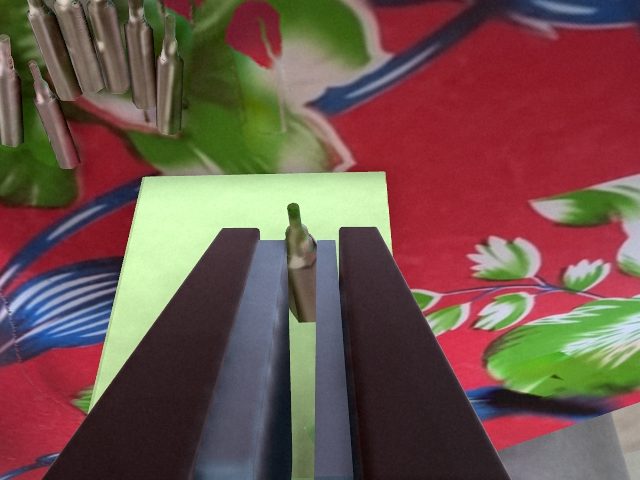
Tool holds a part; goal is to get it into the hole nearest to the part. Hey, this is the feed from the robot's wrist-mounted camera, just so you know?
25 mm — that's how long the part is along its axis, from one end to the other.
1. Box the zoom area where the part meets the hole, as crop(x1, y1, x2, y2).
crop(140, 90, 530, 480)
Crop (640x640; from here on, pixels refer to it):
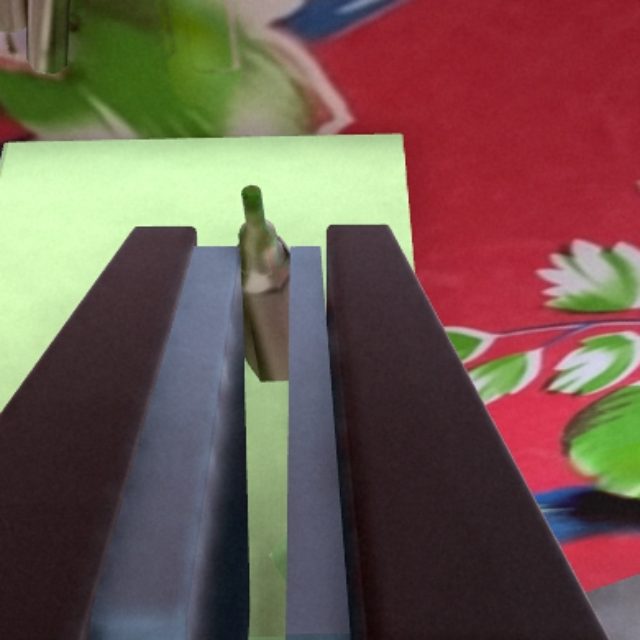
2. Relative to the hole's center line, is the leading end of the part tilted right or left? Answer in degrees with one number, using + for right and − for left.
1
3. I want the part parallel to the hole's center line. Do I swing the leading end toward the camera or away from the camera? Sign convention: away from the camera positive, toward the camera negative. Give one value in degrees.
-8
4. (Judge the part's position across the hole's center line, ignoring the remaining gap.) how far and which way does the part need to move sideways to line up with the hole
1 mm right
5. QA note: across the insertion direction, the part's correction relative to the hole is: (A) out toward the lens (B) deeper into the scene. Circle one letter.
A
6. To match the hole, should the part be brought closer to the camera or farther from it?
Closer
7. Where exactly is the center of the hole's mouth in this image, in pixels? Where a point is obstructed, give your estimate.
[302, 555]
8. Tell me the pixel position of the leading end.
[276, 361]
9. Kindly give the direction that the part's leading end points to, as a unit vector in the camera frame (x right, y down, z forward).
[0.04, 0.49, 0.87]
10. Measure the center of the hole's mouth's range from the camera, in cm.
10.6 cm
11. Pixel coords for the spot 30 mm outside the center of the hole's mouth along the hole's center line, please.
[292, 399]
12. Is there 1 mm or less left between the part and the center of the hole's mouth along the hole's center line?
No
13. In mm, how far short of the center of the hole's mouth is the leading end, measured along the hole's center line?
28 mm
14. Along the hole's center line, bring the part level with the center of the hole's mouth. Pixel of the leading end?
[288, 508]
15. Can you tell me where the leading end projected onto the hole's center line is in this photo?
[293, 416]
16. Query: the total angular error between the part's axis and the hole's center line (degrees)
8°
